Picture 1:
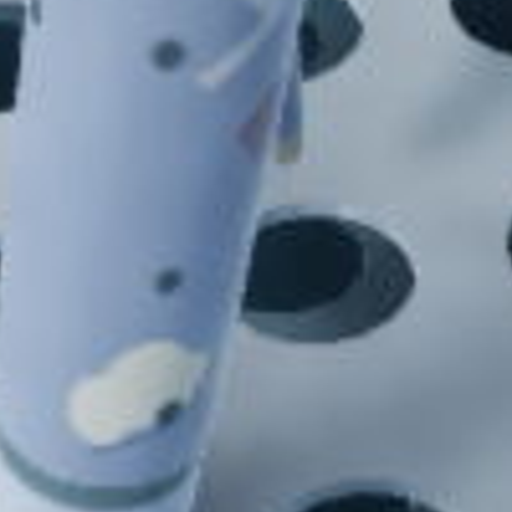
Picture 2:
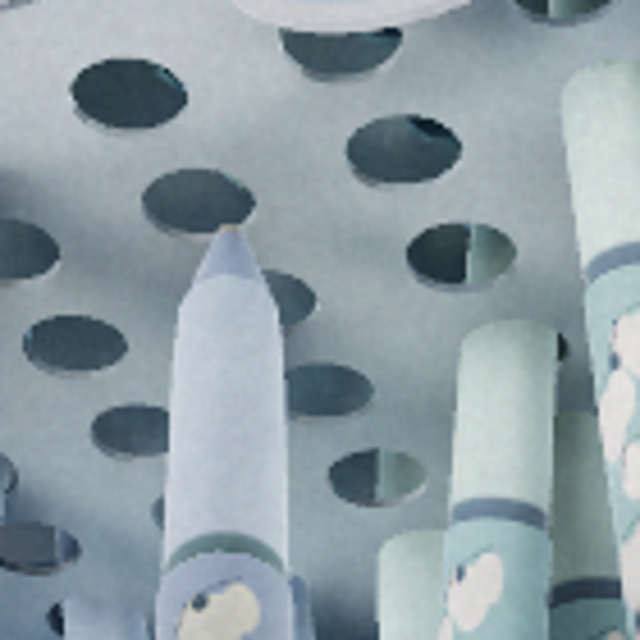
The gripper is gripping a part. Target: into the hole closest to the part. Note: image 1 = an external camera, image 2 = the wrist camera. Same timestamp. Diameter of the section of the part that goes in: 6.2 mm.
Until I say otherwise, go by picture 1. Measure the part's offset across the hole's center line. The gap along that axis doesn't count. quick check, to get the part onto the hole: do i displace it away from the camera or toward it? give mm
toward the camera, 3.9 mm
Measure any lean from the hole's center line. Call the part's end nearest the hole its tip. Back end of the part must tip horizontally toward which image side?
Right
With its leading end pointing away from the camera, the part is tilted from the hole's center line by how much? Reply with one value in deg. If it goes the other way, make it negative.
-5
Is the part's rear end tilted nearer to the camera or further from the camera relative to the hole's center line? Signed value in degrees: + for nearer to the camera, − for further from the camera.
-5
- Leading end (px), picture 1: (284, 153)
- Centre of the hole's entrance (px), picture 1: (315, 272)
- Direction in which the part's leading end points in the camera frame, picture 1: [0.22, 0.72, 0.66]
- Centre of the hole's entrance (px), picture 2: (198, 205)
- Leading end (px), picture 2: (230, 233)
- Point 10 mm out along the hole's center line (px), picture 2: (196, 281)
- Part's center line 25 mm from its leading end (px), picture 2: (227, 389)
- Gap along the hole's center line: 5.8 mm
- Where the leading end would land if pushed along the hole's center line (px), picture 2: (230, 189)
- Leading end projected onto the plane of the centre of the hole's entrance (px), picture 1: (288, 227)
